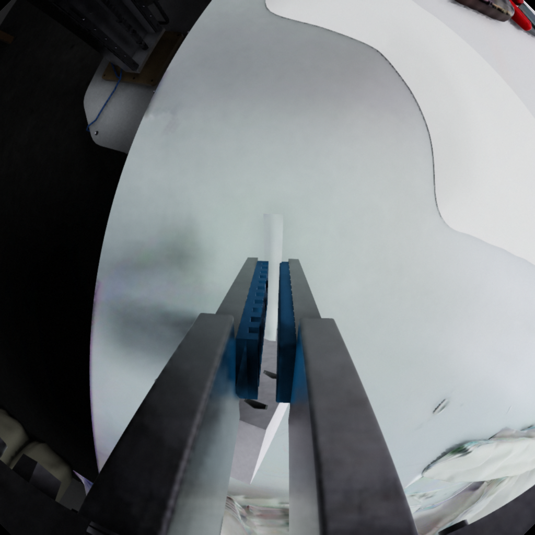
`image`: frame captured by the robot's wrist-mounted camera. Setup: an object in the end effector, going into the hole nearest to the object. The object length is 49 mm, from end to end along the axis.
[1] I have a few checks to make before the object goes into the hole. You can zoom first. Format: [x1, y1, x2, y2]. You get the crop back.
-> [160, 240, 330, 410]
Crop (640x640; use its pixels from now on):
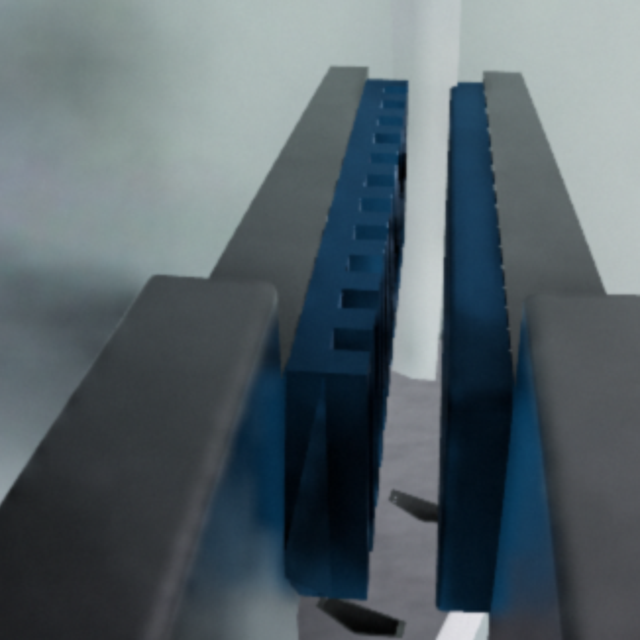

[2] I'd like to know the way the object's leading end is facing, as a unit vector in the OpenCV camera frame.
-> [-0.02, 0.94, 0.33]

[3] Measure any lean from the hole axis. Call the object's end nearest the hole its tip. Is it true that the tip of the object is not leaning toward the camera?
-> Yes

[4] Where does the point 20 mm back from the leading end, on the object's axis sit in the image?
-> (417, 203)

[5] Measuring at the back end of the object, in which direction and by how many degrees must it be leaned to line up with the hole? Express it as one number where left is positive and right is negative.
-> -8°

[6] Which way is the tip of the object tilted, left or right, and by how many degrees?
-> Right, 8 degrees

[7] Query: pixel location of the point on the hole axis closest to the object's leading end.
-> (452, 390)

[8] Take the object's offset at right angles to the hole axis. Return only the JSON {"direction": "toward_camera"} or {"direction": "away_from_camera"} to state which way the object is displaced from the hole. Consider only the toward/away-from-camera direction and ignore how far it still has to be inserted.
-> {"direction": "away_from_camera"}

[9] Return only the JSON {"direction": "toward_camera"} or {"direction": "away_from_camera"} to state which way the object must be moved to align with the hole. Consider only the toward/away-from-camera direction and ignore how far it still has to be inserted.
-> {"direction": "toward_camera"}

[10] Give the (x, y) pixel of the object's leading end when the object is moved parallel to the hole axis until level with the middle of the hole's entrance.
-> (387, 494)

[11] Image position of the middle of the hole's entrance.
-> (424, 510)

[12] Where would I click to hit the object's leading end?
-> (412, 374)

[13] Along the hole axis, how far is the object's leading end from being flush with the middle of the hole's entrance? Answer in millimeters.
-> 16 mm

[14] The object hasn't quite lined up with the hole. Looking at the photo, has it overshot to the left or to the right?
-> It has overshot to the left.

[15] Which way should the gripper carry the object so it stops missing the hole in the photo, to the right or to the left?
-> It should carry it to the right.
